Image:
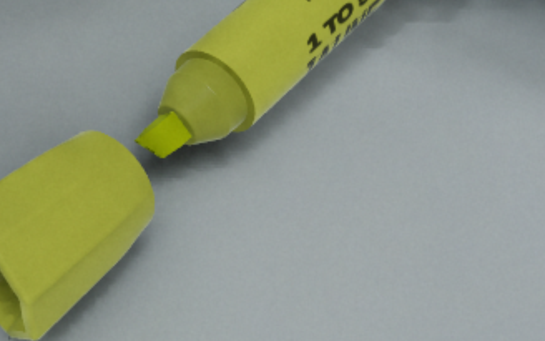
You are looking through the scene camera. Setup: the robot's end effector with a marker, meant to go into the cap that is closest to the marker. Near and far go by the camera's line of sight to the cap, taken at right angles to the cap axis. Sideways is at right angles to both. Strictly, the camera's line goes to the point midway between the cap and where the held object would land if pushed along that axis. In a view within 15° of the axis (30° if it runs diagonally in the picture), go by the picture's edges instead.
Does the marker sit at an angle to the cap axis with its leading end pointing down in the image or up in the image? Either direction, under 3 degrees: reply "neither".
Down
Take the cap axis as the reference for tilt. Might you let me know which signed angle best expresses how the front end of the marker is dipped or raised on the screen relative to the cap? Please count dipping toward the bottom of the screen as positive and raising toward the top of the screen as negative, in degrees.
+4°
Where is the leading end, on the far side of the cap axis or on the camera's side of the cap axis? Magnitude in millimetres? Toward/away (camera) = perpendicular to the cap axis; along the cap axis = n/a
Camera's side, 0.5 mm
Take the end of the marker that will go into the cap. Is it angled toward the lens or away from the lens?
Away from the lens
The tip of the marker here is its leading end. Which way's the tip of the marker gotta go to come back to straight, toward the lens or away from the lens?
Toward
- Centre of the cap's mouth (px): [111, 179]
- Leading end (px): [142, 150]
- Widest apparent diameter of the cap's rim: 103 px
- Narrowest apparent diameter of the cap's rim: 56 px
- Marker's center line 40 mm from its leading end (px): [299, 11]
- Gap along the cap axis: 7.2 mm
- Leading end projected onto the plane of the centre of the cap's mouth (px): [110, 175]
